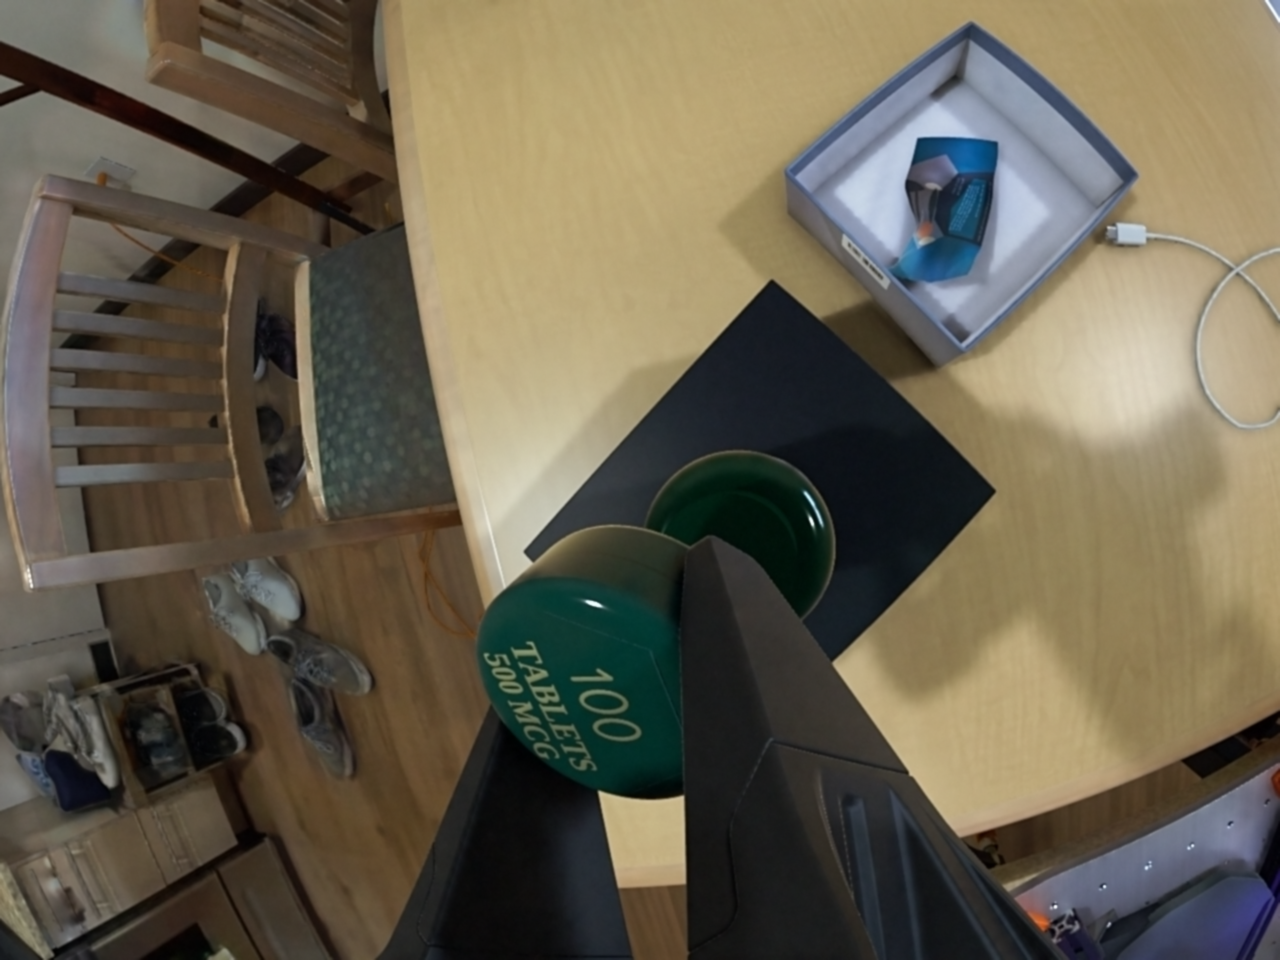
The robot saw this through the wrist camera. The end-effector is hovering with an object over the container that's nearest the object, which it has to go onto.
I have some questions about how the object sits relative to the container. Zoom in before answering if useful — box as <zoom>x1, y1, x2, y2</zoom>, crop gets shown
<zoom>480, 390, 920, 830</zoom>
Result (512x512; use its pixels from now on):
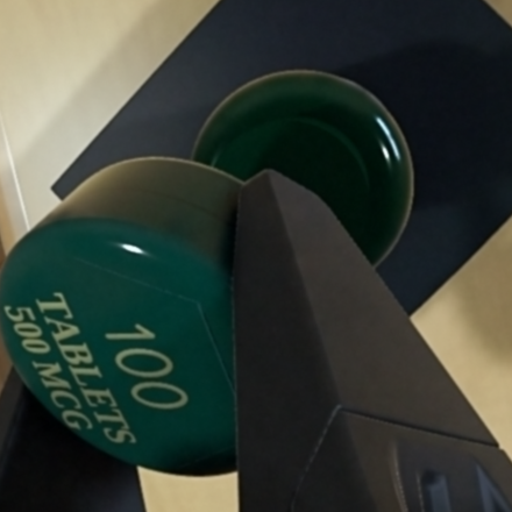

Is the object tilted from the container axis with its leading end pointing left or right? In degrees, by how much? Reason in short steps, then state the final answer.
Leading end at [187, 286]
10 mm back along its center line: [156, 331]
If it were straight, that would be at [167, 307]
The difference has a component of 12.9 px left
At about 7.86 px/mm, that's 12.9 / 7.86 = 1.6 mm
Its rear end leans asin(1.6 / 10) = 9° that way, so its leading end points right
=> right, 9°

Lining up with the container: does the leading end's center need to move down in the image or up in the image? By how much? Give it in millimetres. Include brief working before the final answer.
Leading end at [187, 286], container at [286, 203]
Gap along the axis ≈ 42.3 mm
Pushed straight on, it lands at [241, 229]
Its miss has a component of 27.5 px down in the image
Scale that way ≈ 5.22 px/mm
Offset = 27.5 / 5.22 = 5.3 mm
=> up, 5.3 mm

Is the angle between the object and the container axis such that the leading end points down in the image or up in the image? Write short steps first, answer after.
Leading end at [187, 286]
10 mm back along its center line: [156, 331]
If it were straight, that would be at [167, 307]
The difference has a component of 27.5 px down in the image
At about 7.64 px/mm, that's 27.5 / 7.64 = 3.6 mm
Its rear end leans asin(3.6 / 10) = 21° that way, so its leading end points up in the image
=> up

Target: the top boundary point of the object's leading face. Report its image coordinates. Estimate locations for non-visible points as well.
[163, 154]

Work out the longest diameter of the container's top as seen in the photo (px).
165 px

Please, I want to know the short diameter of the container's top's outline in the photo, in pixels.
162 px

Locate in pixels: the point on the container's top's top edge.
[287, 119]

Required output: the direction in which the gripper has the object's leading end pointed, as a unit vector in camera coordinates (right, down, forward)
[0.38, -0.38, 0.84]

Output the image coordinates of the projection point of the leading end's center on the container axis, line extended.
[250, 251]
